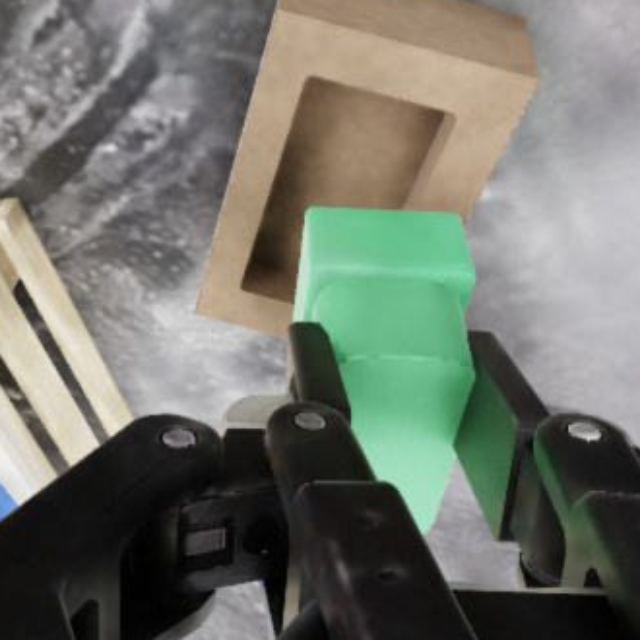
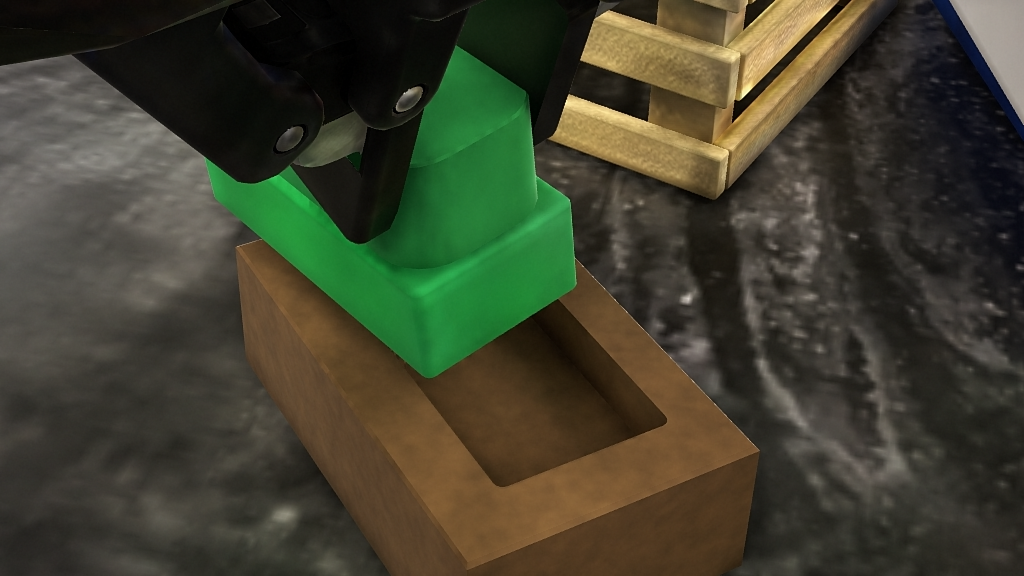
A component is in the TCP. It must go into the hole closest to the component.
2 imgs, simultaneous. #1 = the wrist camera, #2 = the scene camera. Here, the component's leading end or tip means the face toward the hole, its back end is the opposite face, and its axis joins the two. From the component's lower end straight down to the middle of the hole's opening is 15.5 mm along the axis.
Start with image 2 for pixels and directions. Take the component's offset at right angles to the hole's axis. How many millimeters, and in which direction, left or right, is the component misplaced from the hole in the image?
17.3 mm, left
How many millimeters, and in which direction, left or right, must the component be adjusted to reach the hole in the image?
17.3 mm, right
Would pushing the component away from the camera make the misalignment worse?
Yes
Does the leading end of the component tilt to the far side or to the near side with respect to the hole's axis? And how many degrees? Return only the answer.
far side, 3.9 degrees
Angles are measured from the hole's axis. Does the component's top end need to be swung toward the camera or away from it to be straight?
The top end needs to be swung away from the camera.
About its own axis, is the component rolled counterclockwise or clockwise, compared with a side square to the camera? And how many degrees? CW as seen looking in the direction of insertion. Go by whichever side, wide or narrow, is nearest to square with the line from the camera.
counterclockwise, 30.4 degrees
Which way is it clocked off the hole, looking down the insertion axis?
Counterclockwise
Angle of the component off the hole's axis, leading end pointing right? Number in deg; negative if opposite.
5.9
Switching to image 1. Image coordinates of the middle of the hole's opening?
(338, 211)
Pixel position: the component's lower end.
(362, 317)
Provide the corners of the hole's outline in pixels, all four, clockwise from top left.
(306, 73), (459, 114), (363, 322), (238, 289)
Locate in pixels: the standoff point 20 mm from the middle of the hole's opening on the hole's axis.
(332, 269)
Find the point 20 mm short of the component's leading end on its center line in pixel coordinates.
(371, 386)
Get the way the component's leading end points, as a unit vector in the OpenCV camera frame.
[0.03, -0.65, 0.76]
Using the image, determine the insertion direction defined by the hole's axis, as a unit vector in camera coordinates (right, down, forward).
[0.15, -0.63, 0.76]
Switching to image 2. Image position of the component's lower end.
(388, 238)
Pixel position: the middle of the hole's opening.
(489, 339)
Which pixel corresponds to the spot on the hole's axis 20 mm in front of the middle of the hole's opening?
(491, 247)
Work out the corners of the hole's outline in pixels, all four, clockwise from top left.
(325, 265), (482, 216), (671, 422), (498, 489)
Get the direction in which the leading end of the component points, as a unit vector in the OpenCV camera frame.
[0.08, 0.73, 0.68]
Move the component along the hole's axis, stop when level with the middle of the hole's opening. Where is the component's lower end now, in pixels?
(390, 309)
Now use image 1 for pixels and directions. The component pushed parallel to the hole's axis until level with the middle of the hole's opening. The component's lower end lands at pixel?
(365, 271)
